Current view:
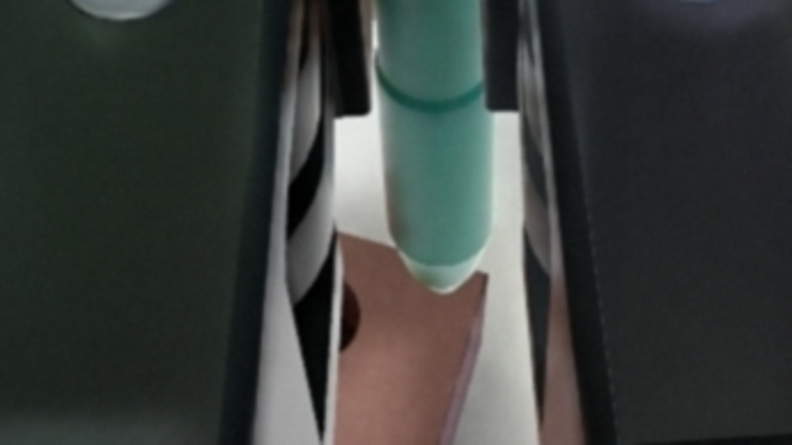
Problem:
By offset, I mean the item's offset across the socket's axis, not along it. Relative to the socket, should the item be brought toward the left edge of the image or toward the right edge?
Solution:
It should be brought toward the left edge.

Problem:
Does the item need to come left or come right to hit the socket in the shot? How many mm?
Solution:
Left, 13.8 mm

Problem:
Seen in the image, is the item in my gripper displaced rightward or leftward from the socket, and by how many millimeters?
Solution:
Rightward, 13.8 mm

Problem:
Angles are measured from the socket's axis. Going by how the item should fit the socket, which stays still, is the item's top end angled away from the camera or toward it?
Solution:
The top end is angled 7 degrees away from the camera.

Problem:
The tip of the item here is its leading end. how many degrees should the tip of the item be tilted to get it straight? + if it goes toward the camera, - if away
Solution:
-7°

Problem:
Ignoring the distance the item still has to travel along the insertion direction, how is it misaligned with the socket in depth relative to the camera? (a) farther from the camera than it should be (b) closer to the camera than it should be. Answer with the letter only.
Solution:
b

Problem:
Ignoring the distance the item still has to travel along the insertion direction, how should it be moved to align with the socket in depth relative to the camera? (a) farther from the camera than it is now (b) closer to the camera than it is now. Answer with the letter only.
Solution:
a

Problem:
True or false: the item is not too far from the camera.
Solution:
True
